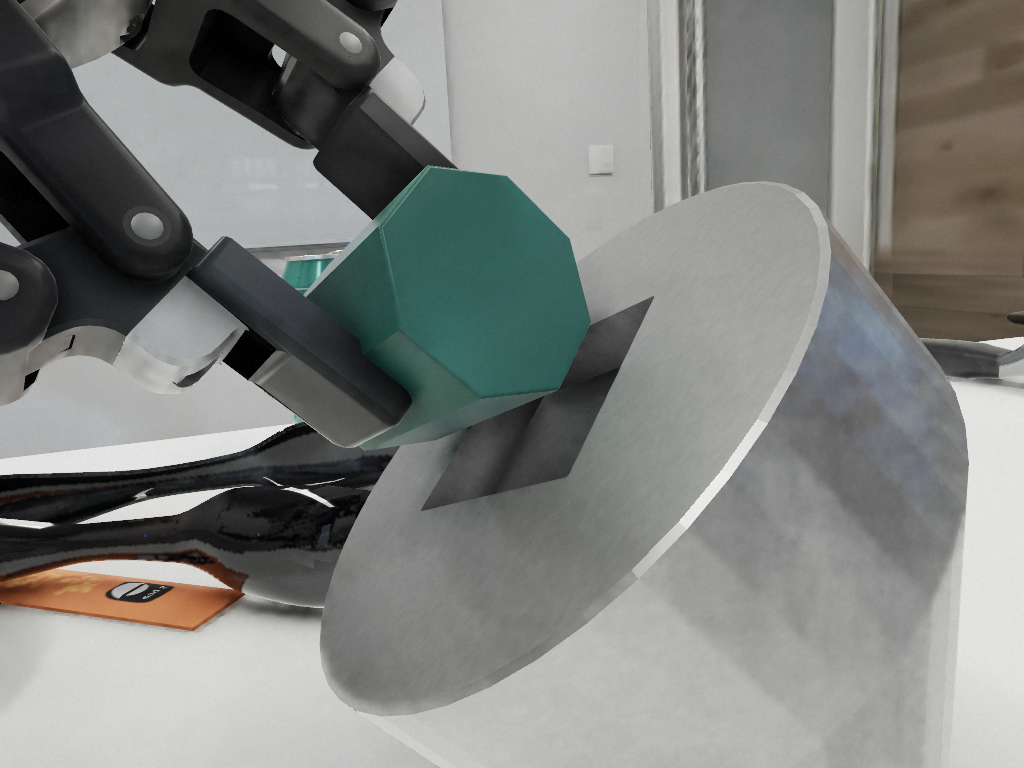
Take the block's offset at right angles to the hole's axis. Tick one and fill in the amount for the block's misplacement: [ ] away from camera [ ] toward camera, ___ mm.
Away from camera, 11.1 mm
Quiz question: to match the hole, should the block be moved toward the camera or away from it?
Toward it
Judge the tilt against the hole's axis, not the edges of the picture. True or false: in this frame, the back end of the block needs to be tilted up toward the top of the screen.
True
